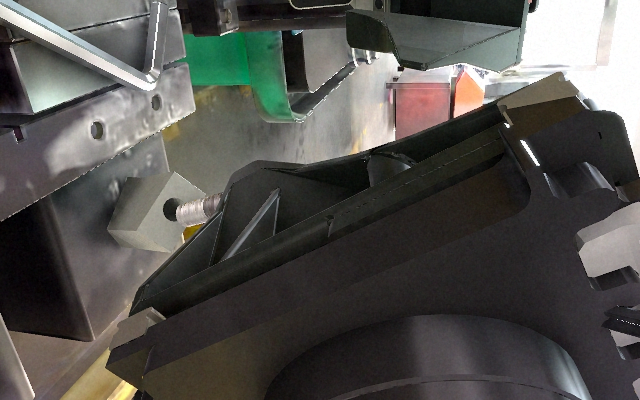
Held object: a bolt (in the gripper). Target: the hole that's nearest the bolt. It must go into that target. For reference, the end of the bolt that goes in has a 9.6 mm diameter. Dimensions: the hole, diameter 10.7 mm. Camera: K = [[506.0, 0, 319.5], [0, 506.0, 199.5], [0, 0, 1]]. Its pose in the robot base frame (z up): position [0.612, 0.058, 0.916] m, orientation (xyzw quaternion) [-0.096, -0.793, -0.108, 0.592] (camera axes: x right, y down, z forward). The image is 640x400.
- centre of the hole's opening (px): (174, 209)
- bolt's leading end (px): (184, 215)
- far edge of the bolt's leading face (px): (193, 215)
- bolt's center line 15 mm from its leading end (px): (208, 209)
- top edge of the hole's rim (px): (174, 197)
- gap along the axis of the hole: 21.0 mm
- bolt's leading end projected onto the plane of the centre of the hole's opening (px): (164, 216)
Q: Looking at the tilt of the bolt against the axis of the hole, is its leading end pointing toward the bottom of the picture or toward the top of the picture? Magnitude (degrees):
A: down, 8°
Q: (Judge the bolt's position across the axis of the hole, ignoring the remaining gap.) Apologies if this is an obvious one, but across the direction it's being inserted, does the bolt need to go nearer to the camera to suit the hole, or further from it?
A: further
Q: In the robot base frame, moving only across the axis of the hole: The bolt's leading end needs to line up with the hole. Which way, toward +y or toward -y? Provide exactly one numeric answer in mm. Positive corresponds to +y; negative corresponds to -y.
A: -1.8
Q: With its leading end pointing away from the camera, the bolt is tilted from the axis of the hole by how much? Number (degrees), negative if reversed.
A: -15
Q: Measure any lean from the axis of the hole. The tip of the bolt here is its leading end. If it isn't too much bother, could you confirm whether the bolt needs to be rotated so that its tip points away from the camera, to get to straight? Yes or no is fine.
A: Yes
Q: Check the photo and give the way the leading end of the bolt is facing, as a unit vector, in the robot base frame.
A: [-0.26, 0.33, -0.91]
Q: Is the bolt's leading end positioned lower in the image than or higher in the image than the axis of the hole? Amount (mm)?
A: lower, 2.7 mm
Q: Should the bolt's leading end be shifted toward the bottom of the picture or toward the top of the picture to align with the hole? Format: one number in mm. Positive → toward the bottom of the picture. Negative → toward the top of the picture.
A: -2.7
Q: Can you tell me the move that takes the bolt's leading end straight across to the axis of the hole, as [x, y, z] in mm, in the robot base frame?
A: [-4.5, -1.8, 2.4]
